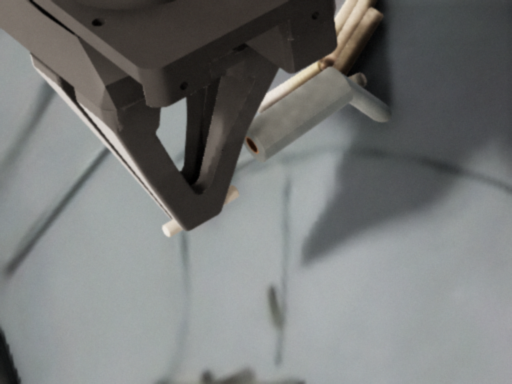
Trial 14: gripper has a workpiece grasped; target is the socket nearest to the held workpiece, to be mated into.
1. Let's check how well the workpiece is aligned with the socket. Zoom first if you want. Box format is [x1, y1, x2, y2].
[160, 80, 320, 240]
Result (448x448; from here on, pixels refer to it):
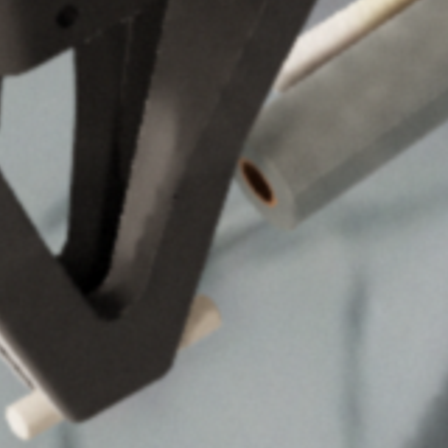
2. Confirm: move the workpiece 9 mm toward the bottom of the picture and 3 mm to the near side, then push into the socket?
Not yet. That move goes the wrong way. Tilt the workpiece's tail end 4° toward the bottom of the picture and 4° to the far side, pivoting on its leading end. Move the workpiece 9 mm toward the top of the picture and 3 mm to the near side. Then guide it straight in.
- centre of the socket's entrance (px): (257, 182)
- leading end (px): (212, 309)
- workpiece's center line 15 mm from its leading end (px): (108, 370)
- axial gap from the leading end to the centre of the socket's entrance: 13 mm
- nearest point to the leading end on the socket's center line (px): (173, 241)
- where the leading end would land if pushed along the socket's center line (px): (296, 250)
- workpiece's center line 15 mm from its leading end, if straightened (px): (110, 380)
